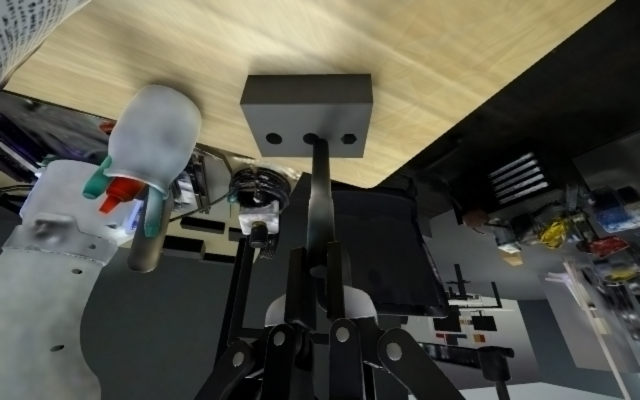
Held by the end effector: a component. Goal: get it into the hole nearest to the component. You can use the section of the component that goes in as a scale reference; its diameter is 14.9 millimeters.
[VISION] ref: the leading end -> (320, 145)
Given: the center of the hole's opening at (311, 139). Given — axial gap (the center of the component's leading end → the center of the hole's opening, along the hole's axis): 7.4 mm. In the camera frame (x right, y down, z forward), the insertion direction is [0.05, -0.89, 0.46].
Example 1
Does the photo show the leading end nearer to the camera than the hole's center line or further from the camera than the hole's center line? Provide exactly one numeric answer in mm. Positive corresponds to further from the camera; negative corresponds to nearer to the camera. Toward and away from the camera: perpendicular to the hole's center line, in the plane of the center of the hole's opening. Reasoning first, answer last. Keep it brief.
Leading end at (320, 145), hole at (311, 139)
Gap along the axis ≈ 7.4 mm
Pushed straight in, it lands at (321, 139)
Its miss has a component of 0.6 px nearer to the camera
Scale that way ≈ 0.7 px/mm
Offset = 0.6 / 0.7 = 0.9 mm
Final answer: -0.9
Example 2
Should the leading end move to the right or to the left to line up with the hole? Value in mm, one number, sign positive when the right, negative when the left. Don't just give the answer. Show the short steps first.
Leading end at (320, 145), hole at (311, 139)
Gap along the axis ≈ 7.4 mm
Pushed straight in, it lands at (321, 139)
Its miss has a component of 10.1 px to the right
Scale that way ≈ 1.02 px/mm
Offset = 10.1 / 1.02 = 9.9 mm
Final answer: -9.9
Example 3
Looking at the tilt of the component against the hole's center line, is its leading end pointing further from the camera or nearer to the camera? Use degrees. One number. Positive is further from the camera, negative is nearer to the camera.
20
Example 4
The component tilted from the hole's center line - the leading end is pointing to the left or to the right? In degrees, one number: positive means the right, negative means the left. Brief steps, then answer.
Leading end at (320, 145)
50 mm back along its center line: (320, 176)
If it were straight, that would be at (318, 190)
The difference has a component of 1.2 px to the right
At about 1.19 px/mm, that's 1.2 / 1.19 = 1.0 mm
Its rear end leans asin(1.0 / 50) = 1° that way, so its leading end points to the left
Final answer: -1
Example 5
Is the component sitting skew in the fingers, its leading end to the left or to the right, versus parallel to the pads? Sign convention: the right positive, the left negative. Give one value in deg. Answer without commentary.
-2
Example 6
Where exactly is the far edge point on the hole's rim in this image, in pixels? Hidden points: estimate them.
(310, 144)
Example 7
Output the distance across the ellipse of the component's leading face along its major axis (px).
15
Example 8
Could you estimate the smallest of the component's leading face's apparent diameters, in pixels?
14
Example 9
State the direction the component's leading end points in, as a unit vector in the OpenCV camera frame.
[0.00, -0.68, 0.74]
